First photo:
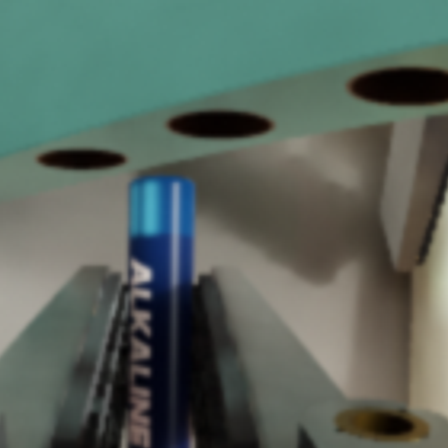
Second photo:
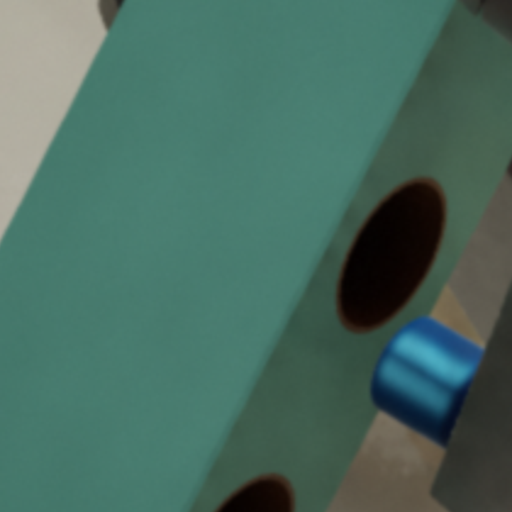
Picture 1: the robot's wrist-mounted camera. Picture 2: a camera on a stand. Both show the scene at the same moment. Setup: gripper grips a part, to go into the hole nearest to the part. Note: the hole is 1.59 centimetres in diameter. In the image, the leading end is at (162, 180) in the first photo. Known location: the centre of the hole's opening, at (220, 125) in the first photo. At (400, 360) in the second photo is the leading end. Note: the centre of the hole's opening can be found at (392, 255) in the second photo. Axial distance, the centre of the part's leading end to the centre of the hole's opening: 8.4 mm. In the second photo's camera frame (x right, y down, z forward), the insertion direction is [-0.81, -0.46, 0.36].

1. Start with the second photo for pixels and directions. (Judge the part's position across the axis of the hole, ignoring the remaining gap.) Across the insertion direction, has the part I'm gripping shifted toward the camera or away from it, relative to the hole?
It has shifted toward the camera.

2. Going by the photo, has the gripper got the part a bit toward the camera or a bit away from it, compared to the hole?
A bit toward the camera, 3.7 mm.

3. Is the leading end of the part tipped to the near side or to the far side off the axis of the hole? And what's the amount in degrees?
0°
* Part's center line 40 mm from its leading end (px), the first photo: (158, 434)
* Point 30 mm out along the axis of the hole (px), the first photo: (219, 316)
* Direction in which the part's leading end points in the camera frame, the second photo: [-0.80, -0.48, 0.36]
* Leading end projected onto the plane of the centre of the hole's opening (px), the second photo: (333, 321)
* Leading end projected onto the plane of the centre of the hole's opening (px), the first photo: (162, 129)
